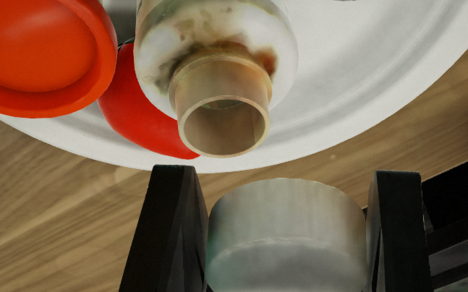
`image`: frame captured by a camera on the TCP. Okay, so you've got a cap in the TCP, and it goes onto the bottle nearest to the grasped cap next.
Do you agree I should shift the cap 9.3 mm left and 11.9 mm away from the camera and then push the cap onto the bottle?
Not yet. Swing the cap's tail end 10 degrees right, pivoting on its leading end. Then make that move, and slide it straight on.
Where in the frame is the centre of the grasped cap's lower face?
(286, 223)
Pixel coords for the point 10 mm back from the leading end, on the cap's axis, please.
(285, 275)
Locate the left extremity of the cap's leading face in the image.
(210, 224)
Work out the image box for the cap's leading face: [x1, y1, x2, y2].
[209, 176, 365, 261]
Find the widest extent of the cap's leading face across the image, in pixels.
156
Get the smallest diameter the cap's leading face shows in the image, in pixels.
85
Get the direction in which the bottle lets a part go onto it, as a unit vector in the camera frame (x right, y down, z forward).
[-0.14, -0.78, 0.61]
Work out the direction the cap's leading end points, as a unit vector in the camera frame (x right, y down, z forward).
[0.04, -0.78, 0.62]
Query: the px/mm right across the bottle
4.3
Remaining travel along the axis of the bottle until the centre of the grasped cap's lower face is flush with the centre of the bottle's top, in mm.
35.7 mm
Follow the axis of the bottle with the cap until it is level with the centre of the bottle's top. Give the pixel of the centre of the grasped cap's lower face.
(260, 86)
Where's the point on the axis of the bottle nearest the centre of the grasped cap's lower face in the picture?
(241, 264)
